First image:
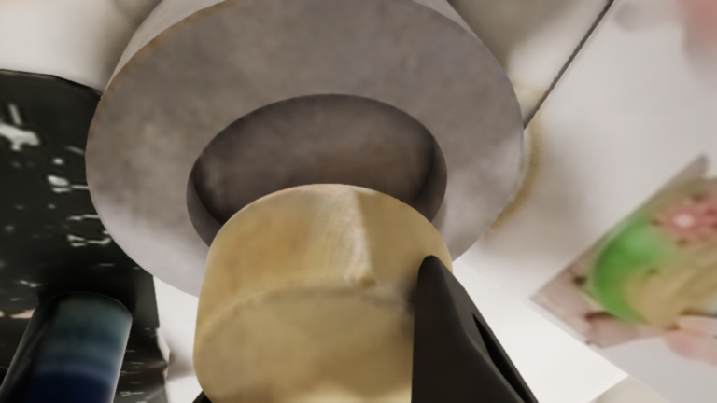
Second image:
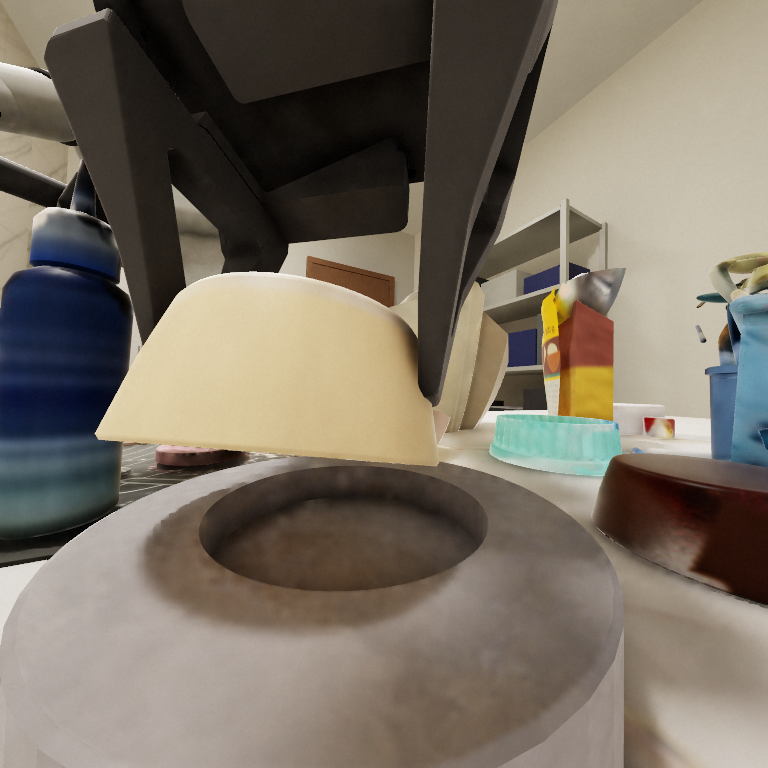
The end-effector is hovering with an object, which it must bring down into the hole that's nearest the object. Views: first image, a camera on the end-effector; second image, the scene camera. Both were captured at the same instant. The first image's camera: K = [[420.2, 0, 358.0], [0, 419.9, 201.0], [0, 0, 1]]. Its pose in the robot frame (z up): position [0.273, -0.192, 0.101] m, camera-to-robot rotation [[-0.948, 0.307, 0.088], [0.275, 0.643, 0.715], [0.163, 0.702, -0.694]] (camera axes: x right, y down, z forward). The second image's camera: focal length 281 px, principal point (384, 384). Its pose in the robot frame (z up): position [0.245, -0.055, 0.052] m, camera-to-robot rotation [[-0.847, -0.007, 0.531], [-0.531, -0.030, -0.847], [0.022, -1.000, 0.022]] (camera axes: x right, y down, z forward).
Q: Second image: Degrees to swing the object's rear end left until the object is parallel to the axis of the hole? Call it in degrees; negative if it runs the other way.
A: 6

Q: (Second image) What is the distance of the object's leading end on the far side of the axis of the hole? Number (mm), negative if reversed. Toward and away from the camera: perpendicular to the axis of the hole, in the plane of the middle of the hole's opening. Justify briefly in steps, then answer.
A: The second image: leading end at (291, 455), hole at (350, 500)
The first image: leading end at (330, 284), hole at (322, 205)
Let g be the gap along the axis, d the offset away from the second image's camera, and s the offset to the right in the second image
s ≈ -14.4 mm
In the second image it looks 9.7 mm out along the axis: 0.93 g + 0.36 d + 0.03 s = 9.7
In the first image it looks -1.1 mm across the axis (right is positive): -0.84 d + 0.54 s = -1.1
Solving: g = 14.0 mm, d = -7.9 mm
Answer: -7.9

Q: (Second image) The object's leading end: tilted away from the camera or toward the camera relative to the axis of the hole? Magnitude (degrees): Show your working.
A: If it were straight, the object would be seen about 77° from end-on
It's seen about 90° from end-on
Its rear end leans 90 - 77 = 13° away from the camera, so its leading end points toward the camera
Answer: 13° toward
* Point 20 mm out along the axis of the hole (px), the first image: (331, 266)
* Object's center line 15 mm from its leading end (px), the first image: (327, 329)
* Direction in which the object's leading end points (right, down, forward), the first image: [-0.01, -0.55, 0.83]
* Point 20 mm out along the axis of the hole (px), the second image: (352, 423)
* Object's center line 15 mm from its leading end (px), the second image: (302, 391)
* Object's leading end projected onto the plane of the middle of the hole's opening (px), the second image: (289, 517)
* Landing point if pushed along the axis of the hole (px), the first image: (324, 244)

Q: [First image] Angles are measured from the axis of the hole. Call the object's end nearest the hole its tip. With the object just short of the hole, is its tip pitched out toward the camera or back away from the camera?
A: Back away from the camera

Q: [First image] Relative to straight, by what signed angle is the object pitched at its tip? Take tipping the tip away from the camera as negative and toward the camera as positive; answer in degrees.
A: -12°
